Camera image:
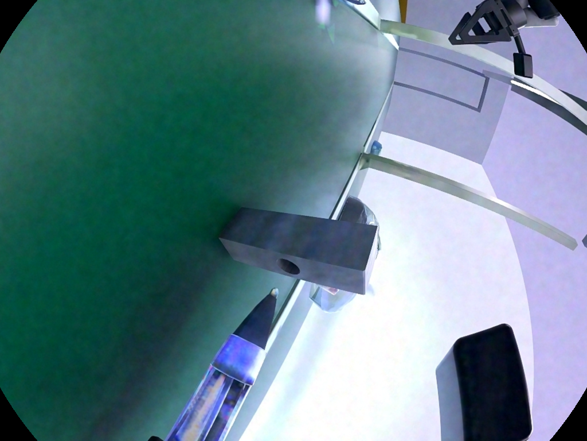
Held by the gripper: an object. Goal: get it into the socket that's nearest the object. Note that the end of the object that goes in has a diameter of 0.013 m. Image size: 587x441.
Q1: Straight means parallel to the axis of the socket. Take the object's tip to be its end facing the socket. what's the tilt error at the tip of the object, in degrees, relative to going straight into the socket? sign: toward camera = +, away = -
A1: -2°
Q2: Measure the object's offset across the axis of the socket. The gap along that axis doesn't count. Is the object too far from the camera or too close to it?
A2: Too far from the camera, by 2.6 mm.
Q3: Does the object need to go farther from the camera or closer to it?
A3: Closer to the camera, by 2.6 mm.
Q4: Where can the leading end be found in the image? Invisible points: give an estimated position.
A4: (276, 288)
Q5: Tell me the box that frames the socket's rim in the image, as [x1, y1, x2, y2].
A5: [276, 258, 300, 274]
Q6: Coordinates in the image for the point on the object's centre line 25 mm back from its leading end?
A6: (255, 329)
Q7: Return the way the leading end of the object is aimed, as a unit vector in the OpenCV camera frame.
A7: [0.39, -0.69, 0.61]
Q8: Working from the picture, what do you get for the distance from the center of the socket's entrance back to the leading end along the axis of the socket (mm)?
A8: 13.6
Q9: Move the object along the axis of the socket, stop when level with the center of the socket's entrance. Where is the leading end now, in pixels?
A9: (287, 268)
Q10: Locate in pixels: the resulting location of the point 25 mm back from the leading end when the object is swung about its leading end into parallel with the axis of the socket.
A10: (253, 329)
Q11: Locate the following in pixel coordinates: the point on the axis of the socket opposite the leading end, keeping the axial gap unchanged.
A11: (276, 287)
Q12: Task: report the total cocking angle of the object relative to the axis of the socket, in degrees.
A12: 2
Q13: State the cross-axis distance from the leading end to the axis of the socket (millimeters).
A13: 2.7
